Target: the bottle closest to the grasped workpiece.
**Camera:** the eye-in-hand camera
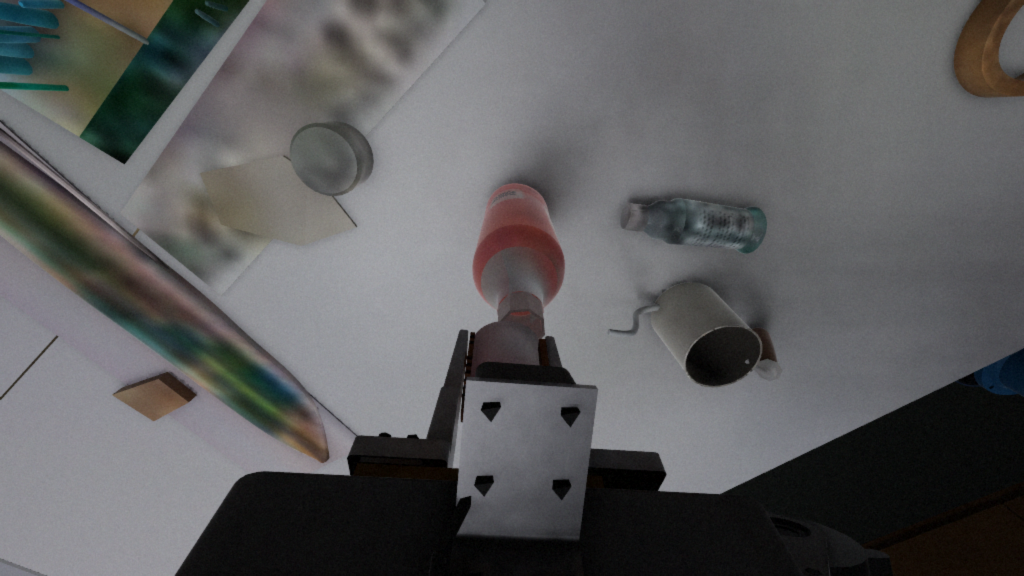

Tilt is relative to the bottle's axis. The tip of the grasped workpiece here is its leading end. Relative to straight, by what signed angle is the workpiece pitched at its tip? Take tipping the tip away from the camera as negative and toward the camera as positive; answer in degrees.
+8°

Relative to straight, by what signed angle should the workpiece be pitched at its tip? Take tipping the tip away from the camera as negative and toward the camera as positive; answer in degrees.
-8°

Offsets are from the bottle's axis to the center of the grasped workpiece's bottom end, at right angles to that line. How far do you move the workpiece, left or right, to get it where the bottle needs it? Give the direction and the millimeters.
7.9 mm right

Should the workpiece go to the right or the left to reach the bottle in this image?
The right

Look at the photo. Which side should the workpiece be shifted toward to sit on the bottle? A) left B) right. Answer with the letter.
B
